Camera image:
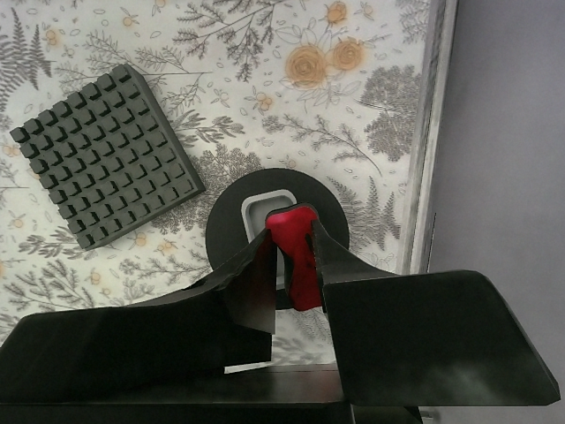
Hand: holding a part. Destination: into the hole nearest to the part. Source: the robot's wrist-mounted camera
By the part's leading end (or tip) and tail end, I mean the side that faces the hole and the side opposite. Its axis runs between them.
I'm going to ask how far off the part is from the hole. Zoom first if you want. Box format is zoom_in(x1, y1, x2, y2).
zoom_in(240, 150, 400, 310)
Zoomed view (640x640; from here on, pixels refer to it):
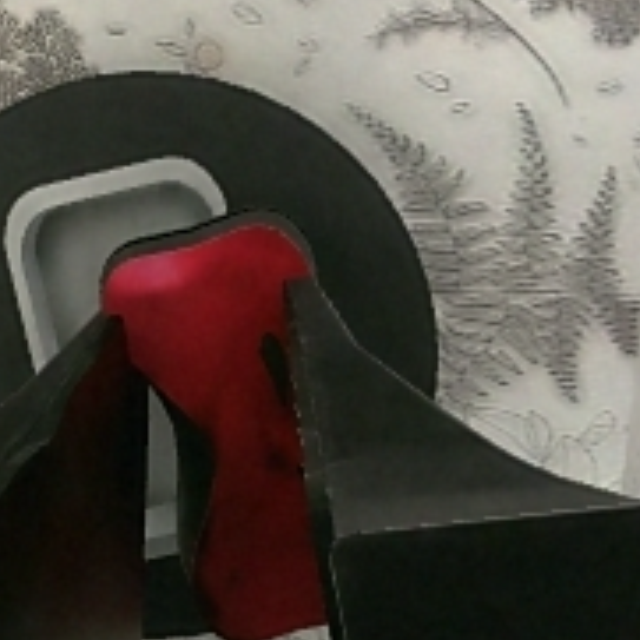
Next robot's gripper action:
Swing the part's tail end 5 degrees toward the top of the picture, pivoting on its leading end. Twist it 3 degrees clockwise, as seen from its tail end. Shift the part 19.8 mm left and 3.4 mm toward the top of the picture. Then push it straight in.
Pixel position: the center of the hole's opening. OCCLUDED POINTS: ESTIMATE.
[147, 365]
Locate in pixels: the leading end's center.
[241, 400]
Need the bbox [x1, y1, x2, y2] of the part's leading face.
[103, 205, 373, 579]
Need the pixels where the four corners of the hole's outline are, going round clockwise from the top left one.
[8, 216], [204, 171], [281, 510], [91, 550]
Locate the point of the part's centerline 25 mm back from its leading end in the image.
[250, 455]
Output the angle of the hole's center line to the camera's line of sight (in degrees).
14 degrees
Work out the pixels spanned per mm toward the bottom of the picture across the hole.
4.5
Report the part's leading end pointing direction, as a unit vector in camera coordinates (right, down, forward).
[0.03, -0.19, 0.98]
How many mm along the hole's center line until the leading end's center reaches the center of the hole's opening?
Hard to tell when looking along the axis: about 0 to 19 mm. A look from the side would help.
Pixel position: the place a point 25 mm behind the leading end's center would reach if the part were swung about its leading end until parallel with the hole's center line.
[251, 442]
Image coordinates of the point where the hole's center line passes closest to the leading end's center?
[143, 383]
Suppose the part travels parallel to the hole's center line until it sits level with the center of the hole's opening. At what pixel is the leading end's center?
[237, 381]
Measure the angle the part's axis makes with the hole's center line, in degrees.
5 degrees
